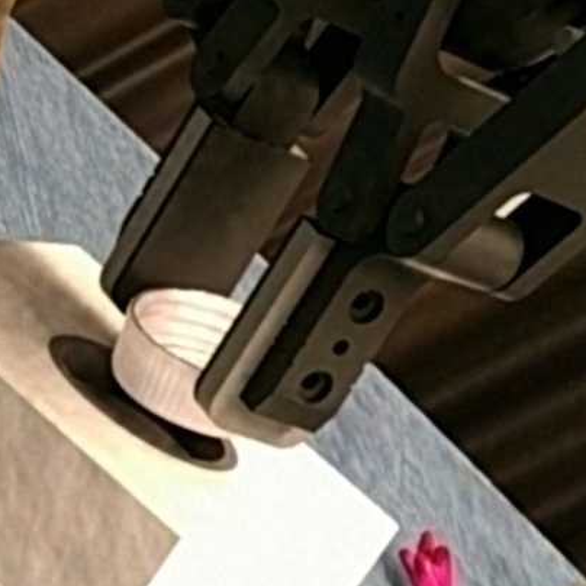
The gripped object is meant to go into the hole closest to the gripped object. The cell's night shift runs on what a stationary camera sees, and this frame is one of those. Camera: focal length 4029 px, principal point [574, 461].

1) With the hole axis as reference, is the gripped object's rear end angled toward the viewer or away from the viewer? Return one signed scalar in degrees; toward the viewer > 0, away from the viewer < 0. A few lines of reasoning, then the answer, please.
If it were straight, the gripped object would be seen about 74° from end-on
It's seen about 66° from end-on
Its rear end leans 74 - 66 = 8° toward the viewer, so its leading end points away from the viewer
So: +8

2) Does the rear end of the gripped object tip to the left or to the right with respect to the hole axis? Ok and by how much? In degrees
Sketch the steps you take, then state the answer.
Leading end at [199, 393]
10 mm back along its center line: [218, 343]
If it were straight, that would be at [231, 347]
The difference has a component of 12.9 px to the left
At about 5.94 px/mm, that's 12.9 / 5.94 = 2.2 mm
Its rear end leans asin(2.2 / 10) = 13° that way, so its leading end points to the right
So: left, 13°

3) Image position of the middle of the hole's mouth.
[143, 402]

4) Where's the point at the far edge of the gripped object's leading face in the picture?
[218, 360]

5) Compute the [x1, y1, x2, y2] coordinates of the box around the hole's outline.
[61, 343, 225, 462]

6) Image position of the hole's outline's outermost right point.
[224, 457]

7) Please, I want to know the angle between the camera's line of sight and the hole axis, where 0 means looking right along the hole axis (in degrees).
73°

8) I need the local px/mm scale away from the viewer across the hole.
1.7

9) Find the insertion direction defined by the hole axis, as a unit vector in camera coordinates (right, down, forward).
[-0.57, 0.79, 0.24]

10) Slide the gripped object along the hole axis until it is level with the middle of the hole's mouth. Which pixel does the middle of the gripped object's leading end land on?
[178, 424]
